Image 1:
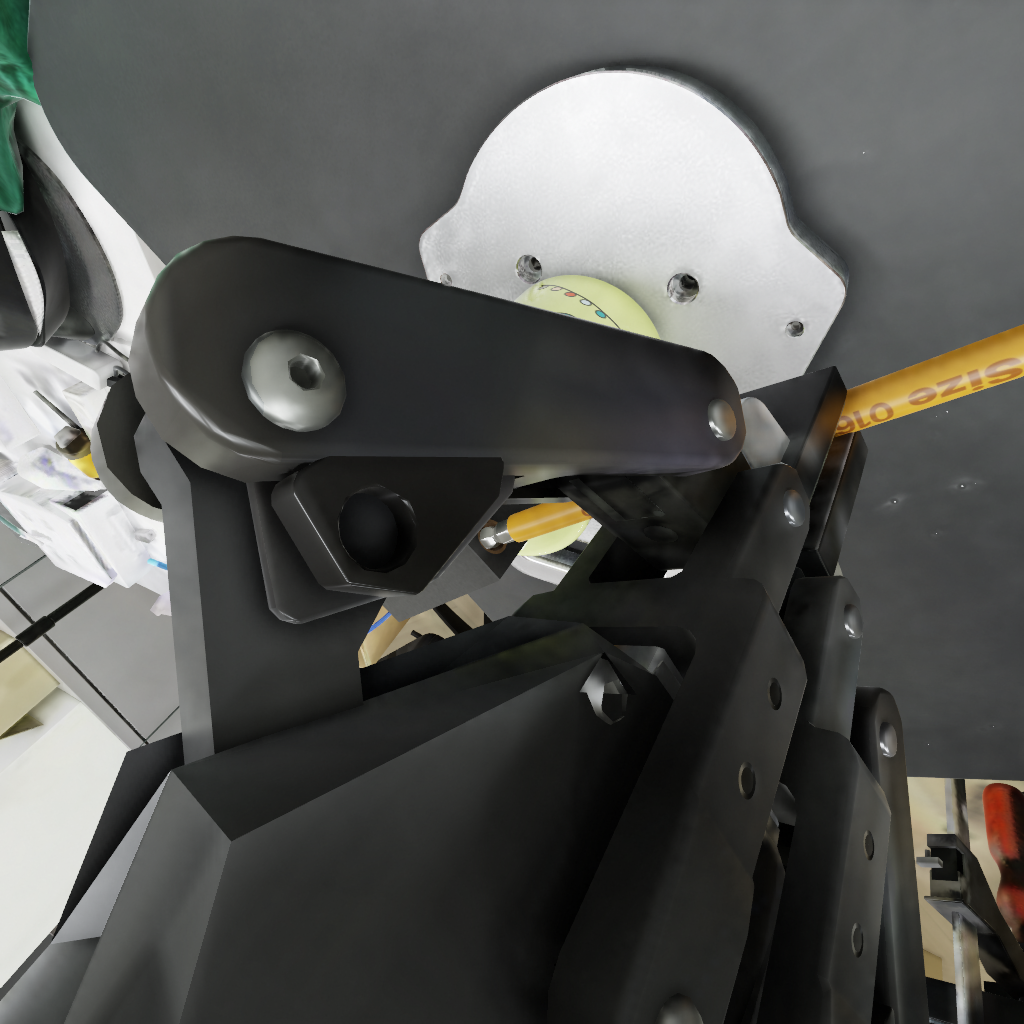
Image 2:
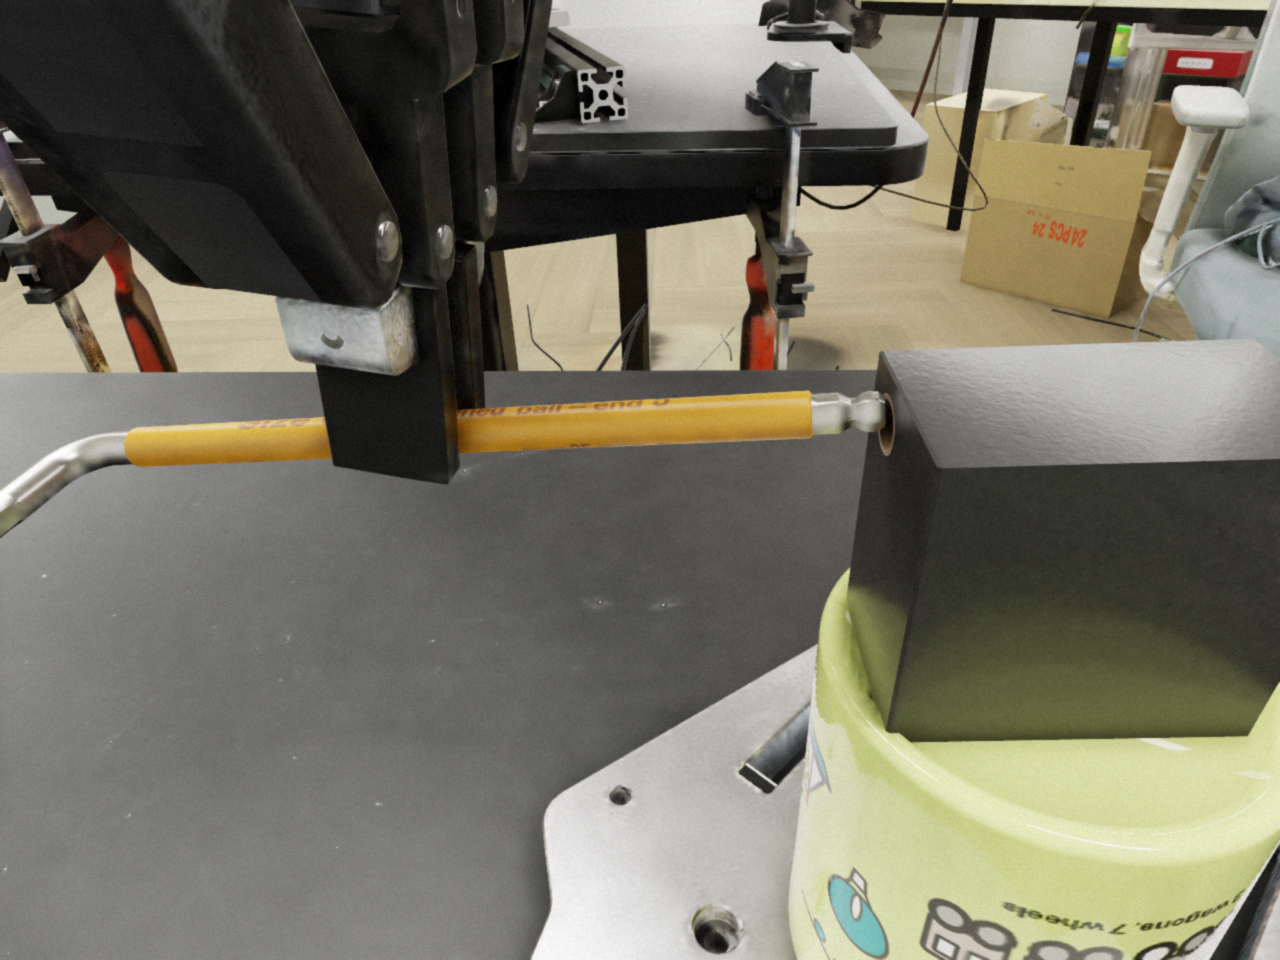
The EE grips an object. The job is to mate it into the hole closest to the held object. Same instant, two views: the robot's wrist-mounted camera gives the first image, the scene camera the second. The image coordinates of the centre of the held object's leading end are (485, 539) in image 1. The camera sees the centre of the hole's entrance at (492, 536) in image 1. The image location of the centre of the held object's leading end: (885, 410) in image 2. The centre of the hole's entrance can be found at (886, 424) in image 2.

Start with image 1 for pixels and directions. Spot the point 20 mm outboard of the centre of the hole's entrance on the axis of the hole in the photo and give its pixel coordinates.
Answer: (537, 513)
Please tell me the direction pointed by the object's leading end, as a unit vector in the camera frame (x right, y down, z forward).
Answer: [-0.74, 0.28, 0.61]
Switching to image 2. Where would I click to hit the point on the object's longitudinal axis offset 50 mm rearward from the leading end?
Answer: (584, 426)
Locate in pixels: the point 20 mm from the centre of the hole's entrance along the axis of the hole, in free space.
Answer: (763, 428)
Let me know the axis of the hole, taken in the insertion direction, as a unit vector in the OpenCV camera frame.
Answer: [1.00, -0.03, -0.03]
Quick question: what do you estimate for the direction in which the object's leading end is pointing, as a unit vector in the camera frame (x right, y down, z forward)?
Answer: [0.98, -0.04, -0.22]
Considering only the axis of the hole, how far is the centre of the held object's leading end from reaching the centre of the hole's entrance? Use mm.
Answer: 0.9 mm
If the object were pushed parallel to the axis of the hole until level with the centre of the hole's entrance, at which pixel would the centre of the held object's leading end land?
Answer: (890, 410)
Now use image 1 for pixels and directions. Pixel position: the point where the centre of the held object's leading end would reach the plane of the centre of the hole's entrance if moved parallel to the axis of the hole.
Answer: (483, 540)
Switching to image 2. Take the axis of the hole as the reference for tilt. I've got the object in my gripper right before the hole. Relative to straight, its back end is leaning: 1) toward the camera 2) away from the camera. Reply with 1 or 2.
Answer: 2
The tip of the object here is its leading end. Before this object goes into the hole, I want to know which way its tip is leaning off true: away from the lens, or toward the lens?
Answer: Toward the lens
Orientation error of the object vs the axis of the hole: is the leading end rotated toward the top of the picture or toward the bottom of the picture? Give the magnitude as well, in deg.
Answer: up, 1.1°
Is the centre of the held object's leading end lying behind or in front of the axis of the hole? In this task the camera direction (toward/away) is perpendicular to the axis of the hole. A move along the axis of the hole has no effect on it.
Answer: in front
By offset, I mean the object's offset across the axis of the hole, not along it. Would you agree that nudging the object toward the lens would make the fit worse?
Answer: Yes
